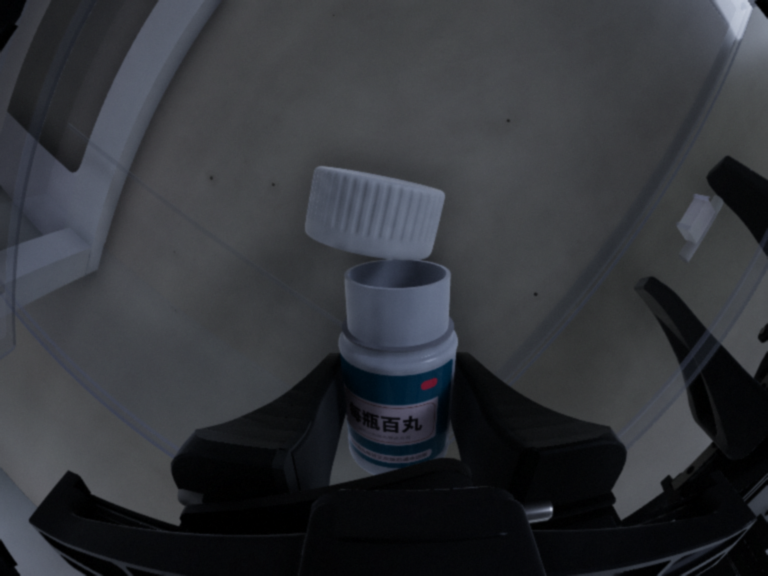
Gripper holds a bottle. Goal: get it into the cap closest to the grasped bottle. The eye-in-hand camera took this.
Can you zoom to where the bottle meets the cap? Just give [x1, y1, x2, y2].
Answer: [270, 180, 590, 500]
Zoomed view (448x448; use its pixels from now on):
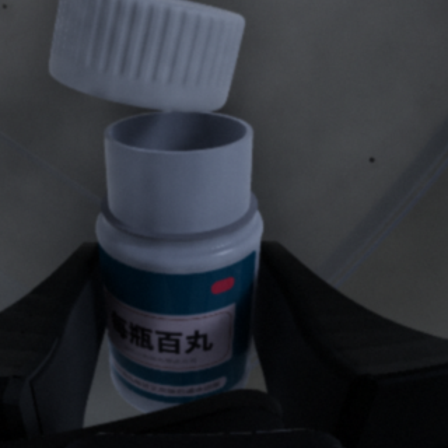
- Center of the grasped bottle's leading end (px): [178, 128]
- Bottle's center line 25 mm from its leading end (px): [179, 235]
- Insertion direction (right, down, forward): [0.20, -0.92, -0.33]
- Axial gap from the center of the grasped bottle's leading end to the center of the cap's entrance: 0.008 m
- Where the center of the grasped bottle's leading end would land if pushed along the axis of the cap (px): [186, 92]
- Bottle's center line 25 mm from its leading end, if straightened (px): [154, 232]
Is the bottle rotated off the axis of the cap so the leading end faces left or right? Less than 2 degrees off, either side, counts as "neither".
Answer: Left
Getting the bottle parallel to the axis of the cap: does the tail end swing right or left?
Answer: Left
